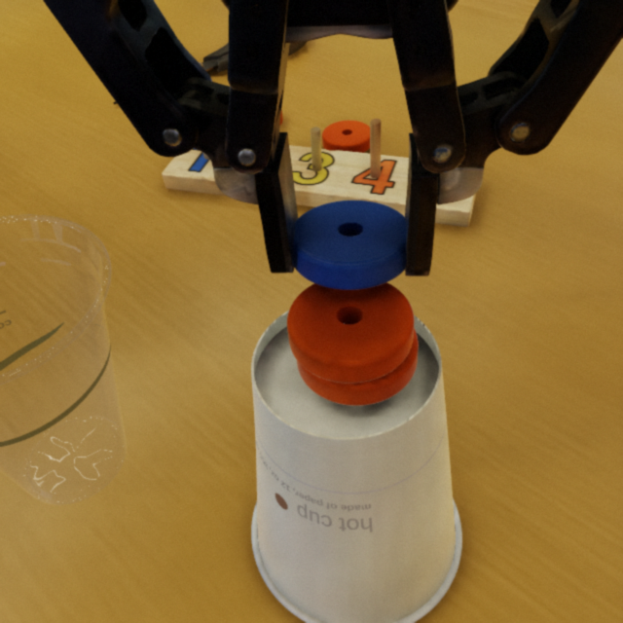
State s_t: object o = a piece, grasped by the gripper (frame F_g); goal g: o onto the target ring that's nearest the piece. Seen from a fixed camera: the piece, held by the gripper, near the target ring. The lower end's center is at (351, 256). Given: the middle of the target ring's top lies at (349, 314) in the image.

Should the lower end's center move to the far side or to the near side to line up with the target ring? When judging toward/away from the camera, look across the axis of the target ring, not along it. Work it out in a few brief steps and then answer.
Lower end at (351, 256), target ring at (349, 314)
Gap along the axis ≈ 4.2 mm
Pushed straight on, it lands at (351, 266)
Its miss has a component of 48.1 px to the far side
Scale that way ≈ 2.24 px/mm
Offset = 48.1 / 2.24 = 21.5 mm
Final answer: near side

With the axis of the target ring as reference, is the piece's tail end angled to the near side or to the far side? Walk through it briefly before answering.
If it were straight, the piece would be seen about 50° from end-on
It's seen about 56° from end-on
Its tail end leans 56 - 50 = 6° to the far side, so its lower end points to the near side
Final answer: far side

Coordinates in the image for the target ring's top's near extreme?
(351, 362)

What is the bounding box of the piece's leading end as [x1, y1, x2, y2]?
[291, 224, 411, 292]

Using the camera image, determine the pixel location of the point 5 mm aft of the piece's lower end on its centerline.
(350, 242)

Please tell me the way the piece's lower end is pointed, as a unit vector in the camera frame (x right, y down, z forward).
[0.06, 0.78, 0.63]

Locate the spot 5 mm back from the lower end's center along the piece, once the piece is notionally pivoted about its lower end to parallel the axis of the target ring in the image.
(350, 243)
